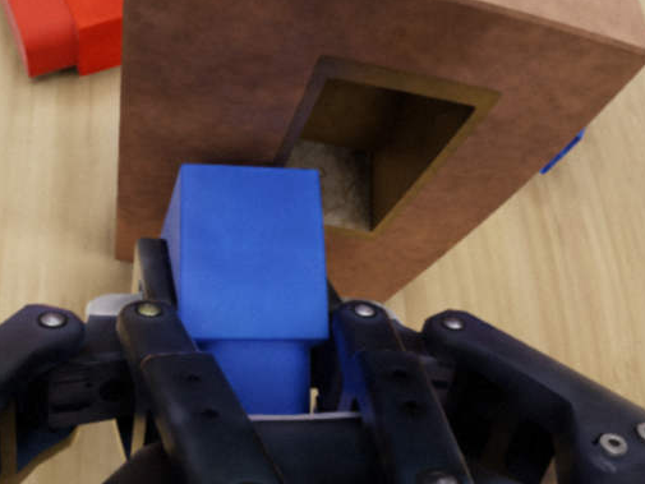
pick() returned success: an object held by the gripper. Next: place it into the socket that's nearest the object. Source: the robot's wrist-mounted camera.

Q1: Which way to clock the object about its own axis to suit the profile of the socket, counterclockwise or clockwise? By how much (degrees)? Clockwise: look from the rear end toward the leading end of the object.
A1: counterclockwise, 1 degree

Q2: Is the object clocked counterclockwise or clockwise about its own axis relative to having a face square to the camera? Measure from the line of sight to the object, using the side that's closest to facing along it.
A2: clockwise

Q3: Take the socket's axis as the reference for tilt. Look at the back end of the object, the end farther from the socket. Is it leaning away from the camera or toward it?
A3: Away

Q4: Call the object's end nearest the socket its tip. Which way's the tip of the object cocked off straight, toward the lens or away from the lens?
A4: Toward

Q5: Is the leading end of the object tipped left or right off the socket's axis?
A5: left

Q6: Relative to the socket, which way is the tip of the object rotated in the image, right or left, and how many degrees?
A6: Left, 7 degrees

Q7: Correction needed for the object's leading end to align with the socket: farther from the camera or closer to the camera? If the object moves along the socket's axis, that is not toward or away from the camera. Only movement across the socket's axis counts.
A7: closer

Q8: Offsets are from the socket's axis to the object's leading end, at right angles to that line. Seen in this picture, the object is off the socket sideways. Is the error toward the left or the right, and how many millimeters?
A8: Toward the left, 31 mm

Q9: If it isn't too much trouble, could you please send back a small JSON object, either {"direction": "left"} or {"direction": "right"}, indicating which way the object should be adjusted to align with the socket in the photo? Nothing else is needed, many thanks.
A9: {"direction": "right"}

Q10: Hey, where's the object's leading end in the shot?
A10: (226, 214)

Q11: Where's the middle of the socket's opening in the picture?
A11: (354, 169)

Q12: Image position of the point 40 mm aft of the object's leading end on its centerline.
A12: (227, 368)

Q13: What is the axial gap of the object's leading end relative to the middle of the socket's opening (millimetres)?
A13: 5 mm

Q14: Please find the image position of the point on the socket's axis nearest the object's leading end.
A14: (354, 186)

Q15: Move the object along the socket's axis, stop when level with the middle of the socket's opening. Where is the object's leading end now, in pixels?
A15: (228, 199)

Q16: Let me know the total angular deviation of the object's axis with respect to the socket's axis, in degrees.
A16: 9 degrees
